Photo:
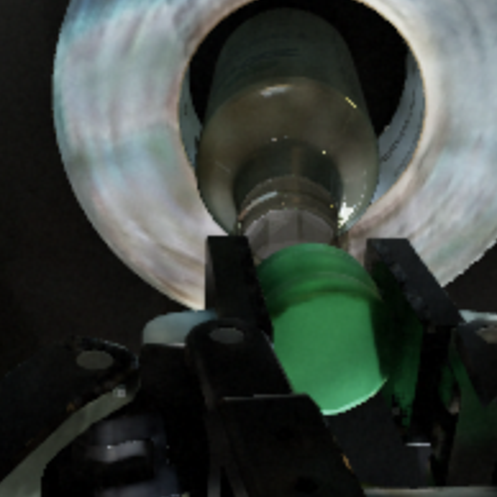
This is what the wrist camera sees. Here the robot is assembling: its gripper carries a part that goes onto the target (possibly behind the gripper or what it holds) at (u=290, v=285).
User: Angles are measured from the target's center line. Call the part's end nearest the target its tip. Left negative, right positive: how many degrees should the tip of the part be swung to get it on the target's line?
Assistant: 8°
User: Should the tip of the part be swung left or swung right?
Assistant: It should be swung right.
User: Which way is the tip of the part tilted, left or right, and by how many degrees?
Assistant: Left, 8 degrees
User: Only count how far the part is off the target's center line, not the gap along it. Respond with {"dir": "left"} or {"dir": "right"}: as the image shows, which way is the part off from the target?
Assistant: {"dir": "right"}
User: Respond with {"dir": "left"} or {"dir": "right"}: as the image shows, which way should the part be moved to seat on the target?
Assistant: {"dir": "left"}
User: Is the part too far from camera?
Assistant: No
